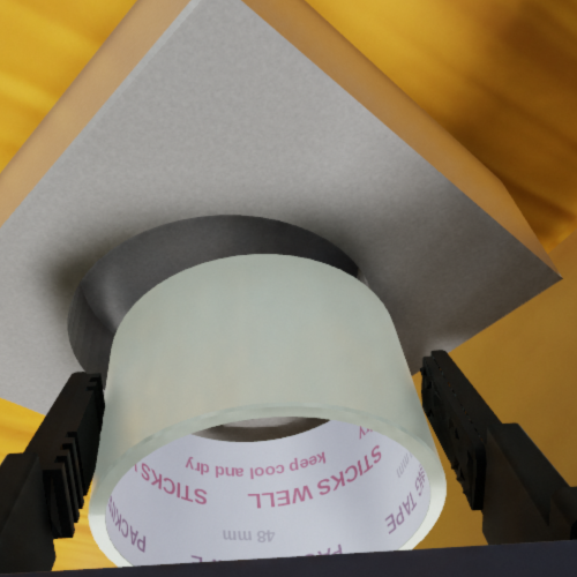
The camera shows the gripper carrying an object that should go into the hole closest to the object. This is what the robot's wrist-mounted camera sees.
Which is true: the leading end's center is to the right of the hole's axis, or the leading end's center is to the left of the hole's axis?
right

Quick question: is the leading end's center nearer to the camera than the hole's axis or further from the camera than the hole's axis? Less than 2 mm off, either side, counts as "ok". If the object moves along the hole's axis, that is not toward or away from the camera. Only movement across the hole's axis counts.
further

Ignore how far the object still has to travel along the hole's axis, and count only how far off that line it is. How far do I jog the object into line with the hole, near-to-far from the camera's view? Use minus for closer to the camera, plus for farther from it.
-9 mm

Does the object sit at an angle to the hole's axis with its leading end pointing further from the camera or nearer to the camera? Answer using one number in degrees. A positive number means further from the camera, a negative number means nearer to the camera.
3.0
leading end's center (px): [255, 363]
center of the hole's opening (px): [223, 333]
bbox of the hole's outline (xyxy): [68, 214, 373, 422]
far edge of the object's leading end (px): [259, 448]
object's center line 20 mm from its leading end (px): [260, 419]
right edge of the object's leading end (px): [395, 352]
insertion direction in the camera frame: [-0.07, -0.63, 0.78]
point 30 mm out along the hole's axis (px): [228, 423]
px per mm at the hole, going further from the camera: 2.3
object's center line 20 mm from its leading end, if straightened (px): [260, 422]
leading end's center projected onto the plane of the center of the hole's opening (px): [253, 350]
